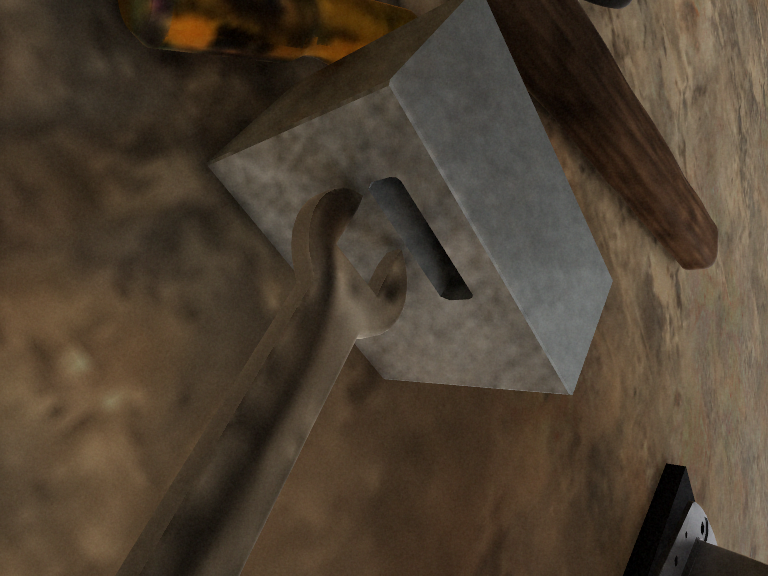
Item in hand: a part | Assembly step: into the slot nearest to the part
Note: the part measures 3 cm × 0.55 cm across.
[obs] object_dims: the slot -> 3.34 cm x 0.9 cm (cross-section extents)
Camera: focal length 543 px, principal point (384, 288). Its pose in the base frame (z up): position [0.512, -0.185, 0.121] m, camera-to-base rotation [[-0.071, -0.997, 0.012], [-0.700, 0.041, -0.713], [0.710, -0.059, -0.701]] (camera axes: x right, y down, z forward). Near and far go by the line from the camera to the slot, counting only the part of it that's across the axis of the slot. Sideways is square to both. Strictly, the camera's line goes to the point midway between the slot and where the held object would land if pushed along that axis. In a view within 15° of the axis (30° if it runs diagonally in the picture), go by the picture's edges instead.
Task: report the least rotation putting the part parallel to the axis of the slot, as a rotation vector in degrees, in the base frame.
[-9, -9, 0]

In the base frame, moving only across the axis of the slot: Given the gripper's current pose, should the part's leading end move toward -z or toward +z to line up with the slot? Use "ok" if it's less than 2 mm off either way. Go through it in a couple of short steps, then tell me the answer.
Move to the right ≈ 10.4 mm, along [-0.63, -0.57, 0.52]
Move further from the camera ≈ -3.0 mm, along [-0.39, -0.35, -0.85]
z: 10.4 × 0.52 + -3.0 × -0.85 = 8.0 mm
Answer: +z

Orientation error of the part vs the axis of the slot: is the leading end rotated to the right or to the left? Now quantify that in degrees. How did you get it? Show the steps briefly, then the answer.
Leading end at (374, 226)
50 mm back along its center line: (269, 424)
If it were straight, that would be at (227, 422)
The difference has a component of 36.6 px to the right
At about 6.41 px/mm, that's 36.6 / 6.41 = 5.7 mm
Its rear end leans asin(5.7 / 50) = 7° that way, so its leading end points to the left
Answer: 7° left

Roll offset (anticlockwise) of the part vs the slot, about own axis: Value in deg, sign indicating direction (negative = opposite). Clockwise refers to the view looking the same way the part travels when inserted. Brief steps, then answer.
Across its leading end, its midline runs from (348, 189) to (398, 259)
Matched to the slot, that would run from (349, 189) to (397, 259)
So it's rolled about 1° anticlockwise
Answer: +1

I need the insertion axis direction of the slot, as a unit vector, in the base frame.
[0.67, -0.74, 0.00]

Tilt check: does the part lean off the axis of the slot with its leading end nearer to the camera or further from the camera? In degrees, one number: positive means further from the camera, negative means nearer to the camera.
+11

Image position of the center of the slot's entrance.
(422, 243)

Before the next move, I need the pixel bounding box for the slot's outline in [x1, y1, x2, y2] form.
[369, 177, 472, 300]

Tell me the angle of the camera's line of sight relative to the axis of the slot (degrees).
52

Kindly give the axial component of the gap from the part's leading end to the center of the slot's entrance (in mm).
1.1

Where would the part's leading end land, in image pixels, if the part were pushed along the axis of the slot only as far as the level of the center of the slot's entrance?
(377, 222)
